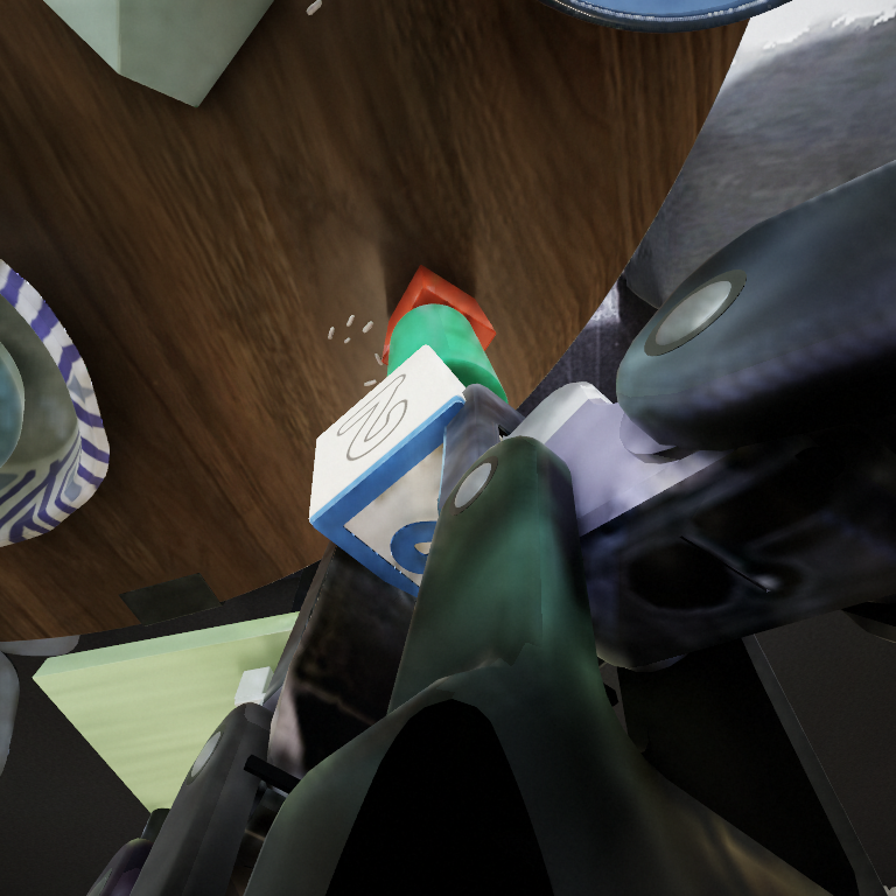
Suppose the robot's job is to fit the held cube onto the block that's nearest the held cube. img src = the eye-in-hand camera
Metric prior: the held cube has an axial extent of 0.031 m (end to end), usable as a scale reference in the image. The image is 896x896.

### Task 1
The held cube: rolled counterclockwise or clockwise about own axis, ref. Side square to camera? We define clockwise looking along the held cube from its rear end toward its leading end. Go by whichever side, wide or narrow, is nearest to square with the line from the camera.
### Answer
counterclockwise

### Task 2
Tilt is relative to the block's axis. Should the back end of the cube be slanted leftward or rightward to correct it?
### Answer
It should be slanted leftward.

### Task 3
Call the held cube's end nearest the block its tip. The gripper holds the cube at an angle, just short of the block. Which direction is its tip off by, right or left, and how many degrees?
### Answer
Left, 7 degrees

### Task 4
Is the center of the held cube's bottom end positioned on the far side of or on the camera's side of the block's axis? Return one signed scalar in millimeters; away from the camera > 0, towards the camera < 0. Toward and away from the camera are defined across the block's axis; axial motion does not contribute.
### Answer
1

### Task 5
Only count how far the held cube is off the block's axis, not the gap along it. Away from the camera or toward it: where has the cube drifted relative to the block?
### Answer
Away from it

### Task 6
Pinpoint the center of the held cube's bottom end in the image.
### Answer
(417, 440)

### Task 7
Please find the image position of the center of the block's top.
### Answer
(447, 421)

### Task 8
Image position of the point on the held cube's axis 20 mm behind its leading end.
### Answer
(432, 486)

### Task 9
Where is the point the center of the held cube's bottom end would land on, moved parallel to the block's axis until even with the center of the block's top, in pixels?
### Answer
(417, 430)

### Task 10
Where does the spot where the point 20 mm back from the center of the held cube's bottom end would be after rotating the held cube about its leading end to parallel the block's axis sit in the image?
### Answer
(418, 488)
